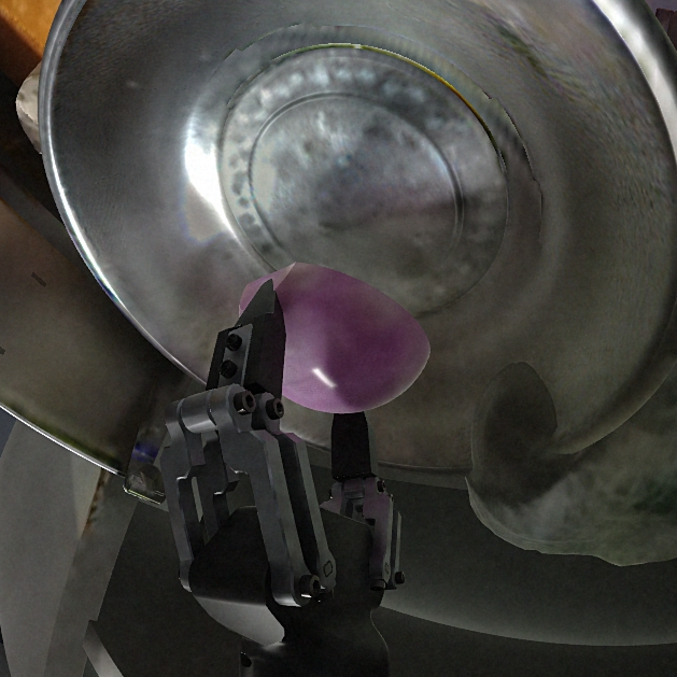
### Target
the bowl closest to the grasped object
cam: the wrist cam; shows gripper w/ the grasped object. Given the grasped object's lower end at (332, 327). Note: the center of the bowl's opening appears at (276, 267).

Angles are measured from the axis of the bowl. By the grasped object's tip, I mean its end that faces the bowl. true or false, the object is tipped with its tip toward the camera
true
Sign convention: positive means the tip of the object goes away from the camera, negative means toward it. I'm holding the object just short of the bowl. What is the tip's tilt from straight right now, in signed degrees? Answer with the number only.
-6
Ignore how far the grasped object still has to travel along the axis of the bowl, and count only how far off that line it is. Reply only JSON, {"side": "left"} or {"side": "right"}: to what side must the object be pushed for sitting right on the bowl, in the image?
{"side": "left"}
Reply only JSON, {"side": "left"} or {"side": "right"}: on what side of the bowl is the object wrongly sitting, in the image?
{"side": "right"}
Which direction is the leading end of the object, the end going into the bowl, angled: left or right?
right
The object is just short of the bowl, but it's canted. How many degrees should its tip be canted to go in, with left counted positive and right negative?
+6°
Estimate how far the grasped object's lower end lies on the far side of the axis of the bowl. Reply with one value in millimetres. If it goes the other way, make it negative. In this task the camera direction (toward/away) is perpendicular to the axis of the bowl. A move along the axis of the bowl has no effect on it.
8.0
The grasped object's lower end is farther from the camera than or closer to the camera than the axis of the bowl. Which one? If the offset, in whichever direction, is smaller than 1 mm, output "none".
farther
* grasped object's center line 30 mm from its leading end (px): (303, 382)
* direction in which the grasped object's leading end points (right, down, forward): [0.42, -0.82, 0.39]
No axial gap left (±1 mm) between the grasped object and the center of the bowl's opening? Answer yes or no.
no
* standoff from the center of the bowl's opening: 12.4 mm
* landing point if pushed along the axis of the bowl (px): (340, 307)
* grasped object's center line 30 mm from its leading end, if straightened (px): (311, 383)
